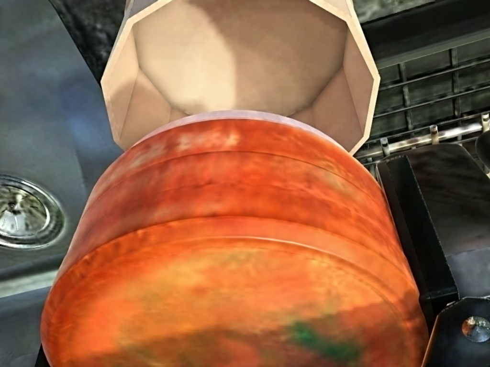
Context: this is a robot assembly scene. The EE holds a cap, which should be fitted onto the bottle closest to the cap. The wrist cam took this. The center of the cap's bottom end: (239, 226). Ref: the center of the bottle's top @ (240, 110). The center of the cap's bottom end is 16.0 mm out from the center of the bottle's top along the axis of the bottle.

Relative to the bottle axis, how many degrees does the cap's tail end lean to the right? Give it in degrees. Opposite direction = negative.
-1
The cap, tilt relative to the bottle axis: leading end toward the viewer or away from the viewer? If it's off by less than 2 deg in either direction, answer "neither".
away
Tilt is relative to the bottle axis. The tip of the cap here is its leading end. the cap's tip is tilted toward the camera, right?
no
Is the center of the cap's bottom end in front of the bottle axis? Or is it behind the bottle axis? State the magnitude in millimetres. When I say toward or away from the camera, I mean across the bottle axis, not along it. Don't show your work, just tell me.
behind, 23 mm
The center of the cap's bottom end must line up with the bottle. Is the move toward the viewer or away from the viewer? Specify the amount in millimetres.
toward, 23 mm
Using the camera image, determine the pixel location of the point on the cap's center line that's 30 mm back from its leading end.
(236, 331)
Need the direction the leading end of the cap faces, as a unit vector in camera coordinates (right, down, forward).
[0.01, -0.63, 0.78]
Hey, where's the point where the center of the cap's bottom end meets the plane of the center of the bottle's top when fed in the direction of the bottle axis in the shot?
(238, 182)
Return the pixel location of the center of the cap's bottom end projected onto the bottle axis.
(240, 153)
